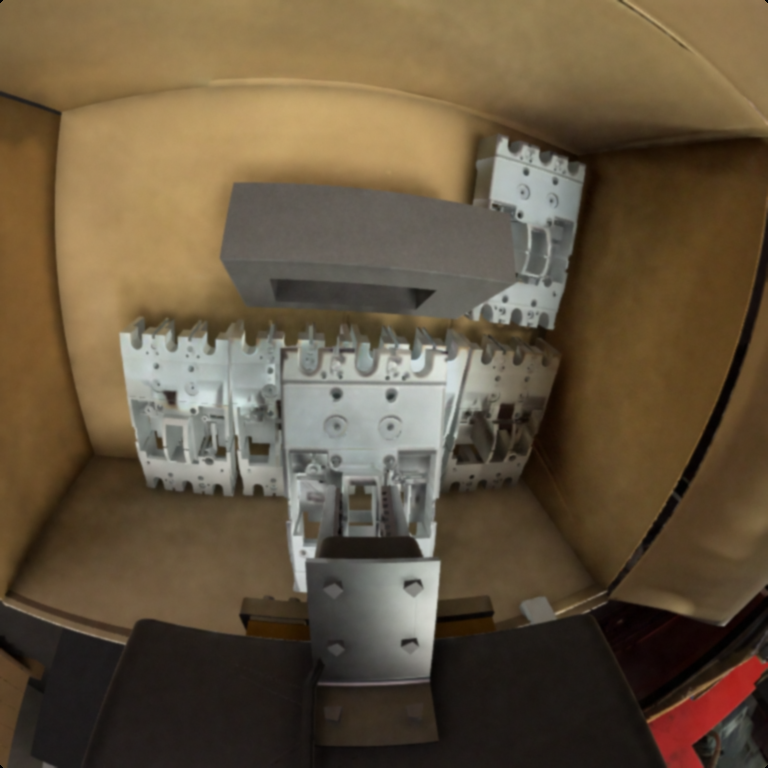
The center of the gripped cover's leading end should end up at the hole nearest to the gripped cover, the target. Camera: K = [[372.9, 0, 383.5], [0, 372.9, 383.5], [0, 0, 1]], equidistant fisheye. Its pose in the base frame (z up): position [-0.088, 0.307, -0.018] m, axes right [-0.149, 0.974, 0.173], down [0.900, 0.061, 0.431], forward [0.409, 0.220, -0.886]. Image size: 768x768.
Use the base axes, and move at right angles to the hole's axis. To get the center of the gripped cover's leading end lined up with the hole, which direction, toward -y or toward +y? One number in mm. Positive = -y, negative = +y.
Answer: 6.7
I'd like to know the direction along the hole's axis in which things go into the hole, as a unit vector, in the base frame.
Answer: [-0.87, -0.03, -0.49]
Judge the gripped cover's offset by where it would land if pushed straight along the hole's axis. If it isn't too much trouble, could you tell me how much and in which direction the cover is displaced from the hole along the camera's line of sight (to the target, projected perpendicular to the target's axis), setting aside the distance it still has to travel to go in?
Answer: 2.8 mm toward the camera
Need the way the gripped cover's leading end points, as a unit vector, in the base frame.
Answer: [-0.95, -0.06, -0.31]
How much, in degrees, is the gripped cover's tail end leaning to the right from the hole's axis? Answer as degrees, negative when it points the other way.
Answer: 0
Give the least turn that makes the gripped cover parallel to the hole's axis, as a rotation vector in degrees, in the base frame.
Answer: [1, -12, -2]
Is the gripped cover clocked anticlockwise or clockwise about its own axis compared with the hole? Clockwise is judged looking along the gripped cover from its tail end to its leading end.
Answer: anticlockwise
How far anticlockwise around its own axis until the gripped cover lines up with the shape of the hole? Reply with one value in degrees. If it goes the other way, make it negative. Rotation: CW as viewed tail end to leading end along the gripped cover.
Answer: -7
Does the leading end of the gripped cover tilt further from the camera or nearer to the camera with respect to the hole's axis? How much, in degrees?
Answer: nearer, 12°
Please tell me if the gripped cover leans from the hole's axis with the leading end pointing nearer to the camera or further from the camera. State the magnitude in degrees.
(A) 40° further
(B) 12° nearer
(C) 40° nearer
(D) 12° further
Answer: B
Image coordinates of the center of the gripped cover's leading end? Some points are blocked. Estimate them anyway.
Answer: (363,347)
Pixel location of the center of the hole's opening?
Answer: (350,294)
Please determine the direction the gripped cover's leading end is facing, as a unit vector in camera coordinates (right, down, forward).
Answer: [0.03, -0.99, -0.13]
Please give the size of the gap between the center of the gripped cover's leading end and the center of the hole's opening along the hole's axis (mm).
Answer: 27.5 mm
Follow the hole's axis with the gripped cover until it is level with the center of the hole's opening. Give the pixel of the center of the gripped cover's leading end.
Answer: (365,293)
